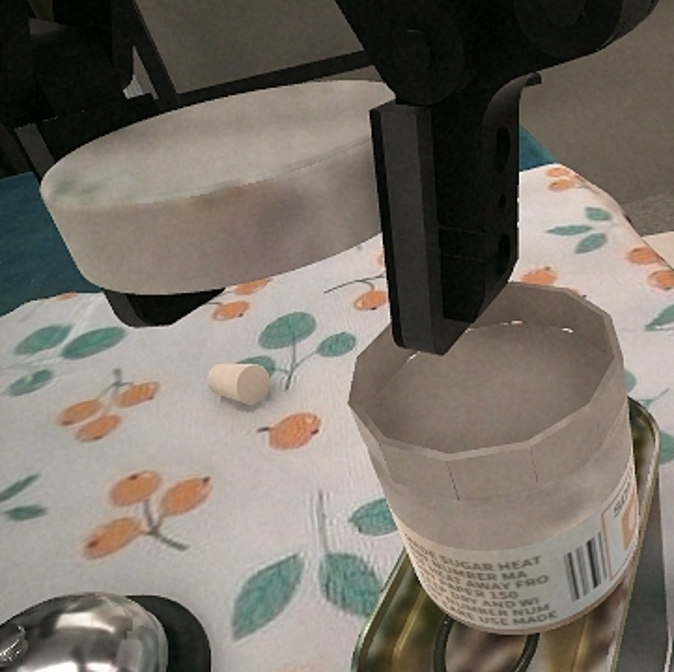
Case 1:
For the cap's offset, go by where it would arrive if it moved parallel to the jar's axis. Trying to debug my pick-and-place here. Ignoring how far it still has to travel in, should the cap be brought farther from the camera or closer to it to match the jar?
Closer

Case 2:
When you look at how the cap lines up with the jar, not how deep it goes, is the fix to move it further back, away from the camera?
No

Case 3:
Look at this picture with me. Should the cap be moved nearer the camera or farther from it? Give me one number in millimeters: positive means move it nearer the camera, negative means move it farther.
+15.7 mm

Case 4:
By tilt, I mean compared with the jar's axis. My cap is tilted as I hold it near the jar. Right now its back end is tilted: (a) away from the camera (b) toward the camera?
a

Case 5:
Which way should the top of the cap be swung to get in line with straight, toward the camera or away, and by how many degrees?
Toward the camera, 3.3°

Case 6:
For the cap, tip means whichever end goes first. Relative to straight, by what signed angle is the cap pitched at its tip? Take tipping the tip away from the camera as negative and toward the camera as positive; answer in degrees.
+3.3°

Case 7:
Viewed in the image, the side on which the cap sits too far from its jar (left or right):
Left

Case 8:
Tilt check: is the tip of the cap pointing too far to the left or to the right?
left

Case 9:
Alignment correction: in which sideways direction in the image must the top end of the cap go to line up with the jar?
Left
